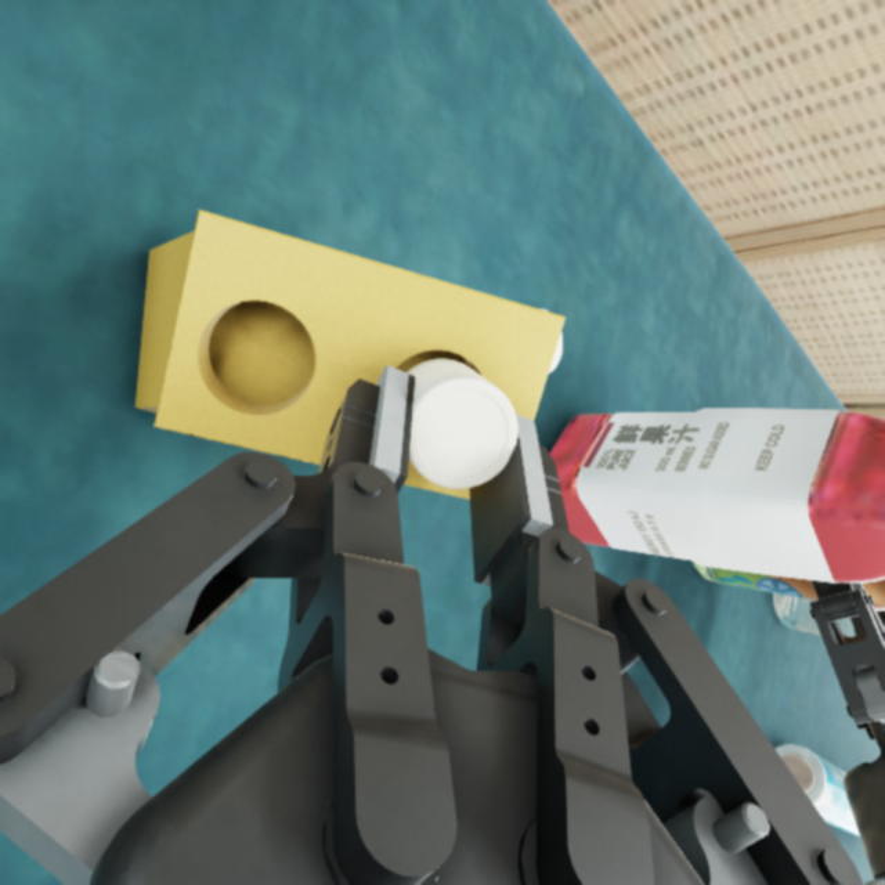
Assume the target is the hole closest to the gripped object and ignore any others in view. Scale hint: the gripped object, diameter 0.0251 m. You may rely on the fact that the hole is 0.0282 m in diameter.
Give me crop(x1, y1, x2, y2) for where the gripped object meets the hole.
crop(310, 330, 540, 560)
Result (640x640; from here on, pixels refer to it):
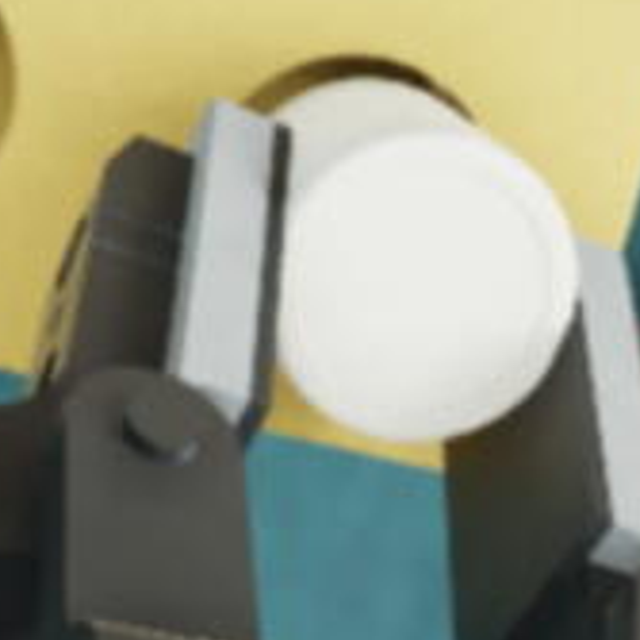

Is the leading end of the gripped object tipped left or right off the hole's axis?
left

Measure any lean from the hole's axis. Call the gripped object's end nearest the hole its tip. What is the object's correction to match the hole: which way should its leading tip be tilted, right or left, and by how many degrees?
Right, 3 degrees

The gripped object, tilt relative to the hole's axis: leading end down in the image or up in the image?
up

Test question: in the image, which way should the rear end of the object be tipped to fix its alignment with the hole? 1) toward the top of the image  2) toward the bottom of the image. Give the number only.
1

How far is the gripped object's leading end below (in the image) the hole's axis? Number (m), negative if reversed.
-0.0001

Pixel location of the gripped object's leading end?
(360, 217)

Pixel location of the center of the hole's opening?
(351, 207)

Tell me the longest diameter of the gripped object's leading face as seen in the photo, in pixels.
279

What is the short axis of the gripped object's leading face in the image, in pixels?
266

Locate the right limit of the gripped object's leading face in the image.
(495, 212)

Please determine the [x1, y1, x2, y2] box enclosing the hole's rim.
[199, 54, 498, 354]

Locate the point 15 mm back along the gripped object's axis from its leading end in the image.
(395, 257)

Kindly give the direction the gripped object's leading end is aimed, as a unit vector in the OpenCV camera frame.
[-0.20, -0.27, 0.94]

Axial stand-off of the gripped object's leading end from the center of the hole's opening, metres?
Unclear from nearly end-on: probably 0.0000 to 0.0120 m. A look from the side would settle it.

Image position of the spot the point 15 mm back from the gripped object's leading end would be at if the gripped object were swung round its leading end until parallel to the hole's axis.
(385, 249)

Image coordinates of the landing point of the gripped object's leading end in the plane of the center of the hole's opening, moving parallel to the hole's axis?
(351, 205)
